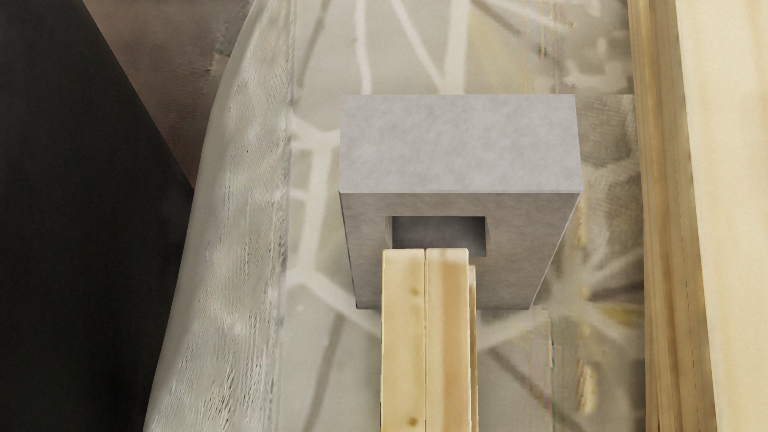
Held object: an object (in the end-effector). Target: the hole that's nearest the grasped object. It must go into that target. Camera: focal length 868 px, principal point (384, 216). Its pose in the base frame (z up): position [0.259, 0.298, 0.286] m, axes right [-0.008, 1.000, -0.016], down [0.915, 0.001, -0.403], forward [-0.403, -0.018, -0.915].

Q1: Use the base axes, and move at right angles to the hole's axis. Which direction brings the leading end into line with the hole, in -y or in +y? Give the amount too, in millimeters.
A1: +y, 1.8 mm
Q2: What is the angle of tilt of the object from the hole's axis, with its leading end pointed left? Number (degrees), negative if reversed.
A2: 0
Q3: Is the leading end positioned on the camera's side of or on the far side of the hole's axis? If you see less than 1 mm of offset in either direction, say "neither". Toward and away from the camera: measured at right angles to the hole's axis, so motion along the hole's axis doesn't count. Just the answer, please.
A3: far side
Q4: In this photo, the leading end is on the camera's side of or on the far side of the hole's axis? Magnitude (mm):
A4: far side, 12.7 mm
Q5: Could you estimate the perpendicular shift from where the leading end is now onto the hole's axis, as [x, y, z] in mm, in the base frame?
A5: [0.0, 1.8, 12.8]
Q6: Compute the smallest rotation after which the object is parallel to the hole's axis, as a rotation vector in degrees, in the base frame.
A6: [0, -1, 0]
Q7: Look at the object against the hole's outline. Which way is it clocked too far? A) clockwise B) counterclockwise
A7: B
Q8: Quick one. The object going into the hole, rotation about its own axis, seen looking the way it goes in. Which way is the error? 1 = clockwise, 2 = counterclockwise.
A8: 2
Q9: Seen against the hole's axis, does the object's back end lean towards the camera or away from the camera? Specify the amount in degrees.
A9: away, 1°
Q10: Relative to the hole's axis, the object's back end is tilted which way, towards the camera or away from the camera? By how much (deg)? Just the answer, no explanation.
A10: away, 1°
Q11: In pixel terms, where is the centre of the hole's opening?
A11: (438, 237)
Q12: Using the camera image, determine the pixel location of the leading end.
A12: (430, 263)
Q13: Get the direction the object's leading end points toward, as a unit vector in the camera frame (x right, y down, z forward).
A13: [0.01, -0.92, 0.39]
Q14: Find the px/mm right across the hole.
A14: 3.7
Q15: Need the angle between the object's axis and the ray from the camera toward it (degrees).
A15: 70°
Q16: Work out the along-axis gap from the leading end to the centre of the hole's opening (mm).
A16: 2.7 mm
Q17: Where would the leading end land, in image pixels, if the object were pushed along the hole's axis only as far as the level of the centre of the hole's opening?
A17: (430, 254)
